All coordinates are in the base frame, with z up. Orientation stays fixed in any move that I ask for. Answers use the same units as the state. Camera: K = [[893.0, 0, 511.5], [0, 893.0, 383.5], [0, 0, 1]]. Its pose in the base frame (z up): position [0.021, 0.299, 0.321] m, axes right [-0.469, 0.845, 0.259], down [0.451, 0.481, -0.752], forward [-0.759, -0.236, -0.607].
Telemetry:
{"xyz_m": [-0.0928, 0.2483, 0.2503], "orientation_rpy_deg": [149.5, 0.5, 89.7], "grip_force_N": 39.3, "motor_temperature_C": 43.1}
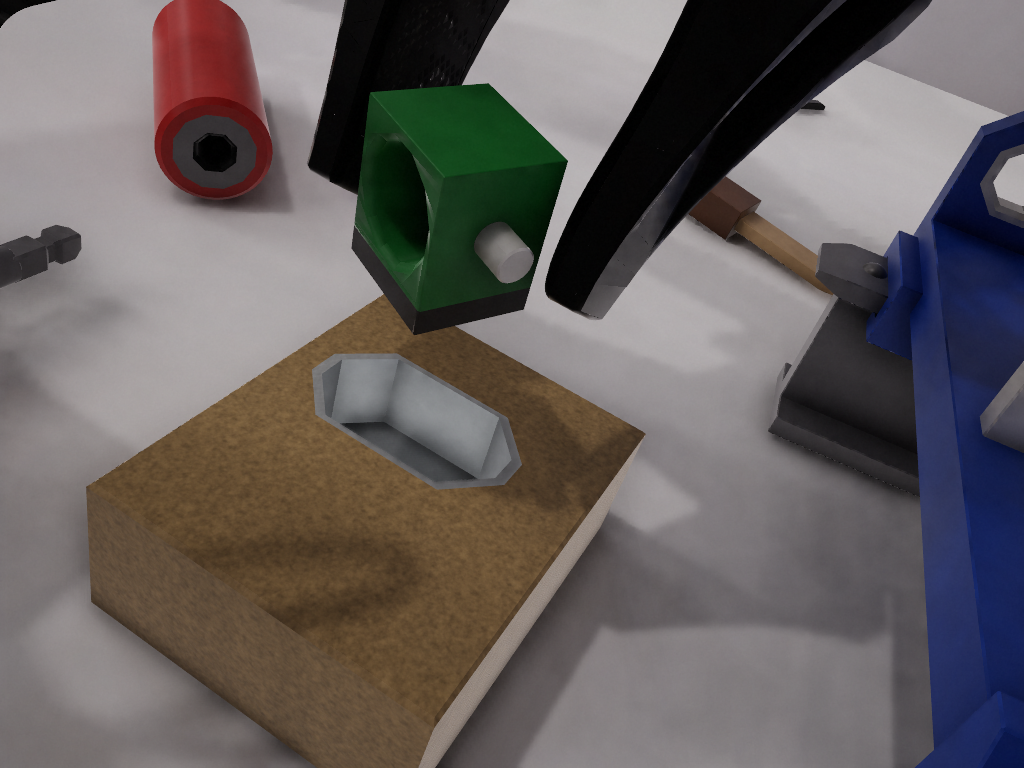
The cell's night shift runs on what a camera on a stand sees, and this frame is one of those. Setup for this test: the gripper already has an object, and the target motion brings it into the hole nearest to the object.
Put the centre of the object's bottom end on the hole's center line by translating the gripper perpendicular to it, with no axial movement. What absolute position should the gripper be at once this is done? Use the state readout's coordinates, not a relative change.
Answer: [-0.0930, 0.2507, 0.2503]
